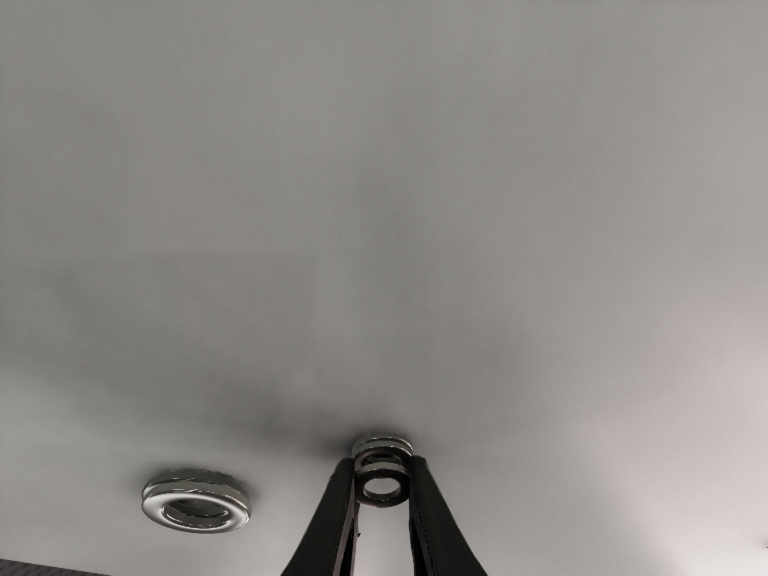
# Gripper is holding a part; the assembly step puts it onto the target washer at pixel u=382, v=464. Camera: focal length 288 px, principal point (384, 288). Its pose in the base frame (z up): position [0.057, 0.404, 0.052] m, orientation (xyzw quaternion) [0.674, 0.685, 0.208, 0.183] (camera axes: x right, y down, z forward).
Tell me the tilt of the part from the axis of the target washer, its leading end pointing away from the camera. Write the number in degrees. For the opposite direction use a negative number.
7.0
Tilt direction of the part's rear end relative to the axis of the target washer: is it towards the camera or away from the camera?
Towards
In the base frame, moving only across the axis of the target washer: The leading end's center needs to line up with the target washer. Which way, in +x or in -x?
-x
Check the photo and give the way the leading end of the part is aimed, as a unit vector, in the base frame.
[0.12, 0.00, -0.99]
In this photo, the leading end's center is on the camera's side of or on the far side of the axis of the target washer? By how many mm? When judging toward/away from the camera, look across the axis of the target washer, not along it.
Far side, 1.9 mm
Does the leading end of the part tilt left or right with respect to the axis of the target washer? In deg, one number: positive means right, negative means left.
-0.1
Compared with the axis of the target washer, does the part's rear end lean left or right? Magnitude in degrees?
Right, 0.1°
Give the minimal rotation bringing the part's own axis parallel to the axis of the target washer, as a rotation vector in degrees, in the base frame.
[0, 7, 0]
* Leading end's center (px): (381, 482)
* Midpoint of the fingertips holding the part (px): (381, 471)
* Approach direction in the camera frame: [-0.03, -0.53, 0.85]
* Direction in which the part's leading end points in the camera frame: [-0.03, -0.42, 0.90]
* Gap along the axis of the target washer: 4.4 mm
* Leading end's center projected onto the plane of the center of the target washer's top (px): (381, 467)
